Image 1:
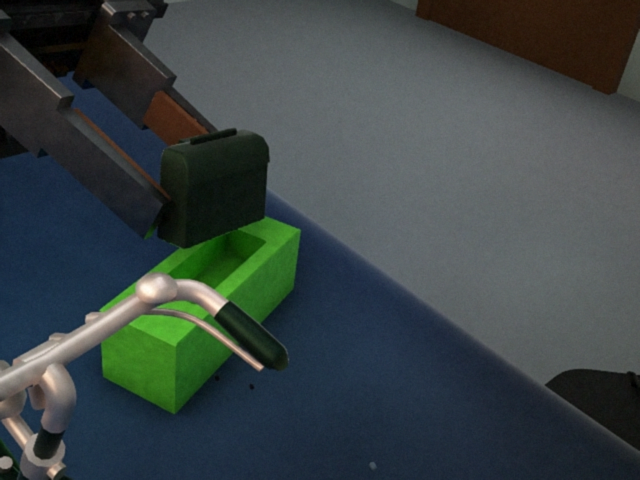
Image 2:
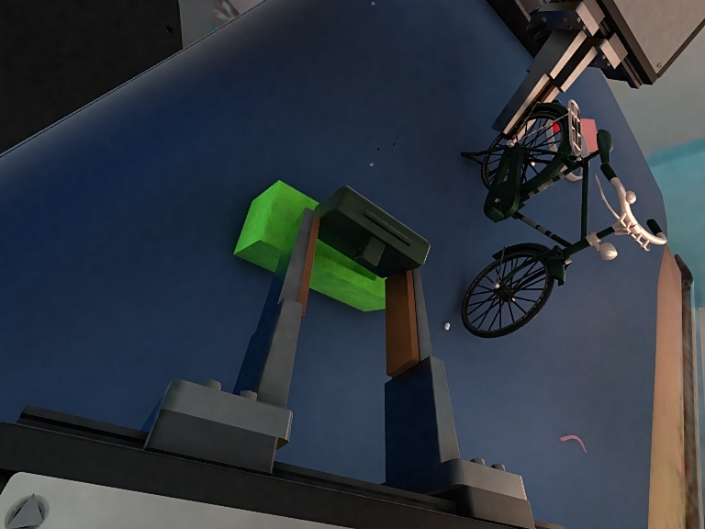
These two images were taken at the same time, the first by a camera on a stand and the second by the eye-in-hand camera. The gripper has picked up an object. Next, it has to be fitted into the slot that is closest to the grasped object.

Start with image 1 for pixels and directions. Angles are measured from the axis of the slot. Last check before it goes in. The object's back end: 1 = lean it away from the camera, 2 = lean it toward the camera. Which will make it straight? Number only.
2
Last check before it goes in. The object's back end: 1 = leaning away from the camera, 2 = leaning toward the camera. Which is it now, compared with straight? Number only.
1
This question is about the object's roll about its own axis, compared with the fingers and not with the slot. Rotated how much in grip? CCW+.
-6.7°
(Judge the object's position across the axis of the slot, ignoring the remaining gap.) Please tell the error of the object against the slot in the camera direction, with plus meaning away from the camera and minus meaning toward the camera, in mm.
+4.3 mm
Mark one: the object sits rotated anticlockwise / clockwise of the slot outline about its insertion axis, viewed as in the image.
clockwise
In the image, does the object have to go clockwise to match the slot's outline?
No.
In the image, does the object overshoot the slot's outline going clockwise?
Yes.
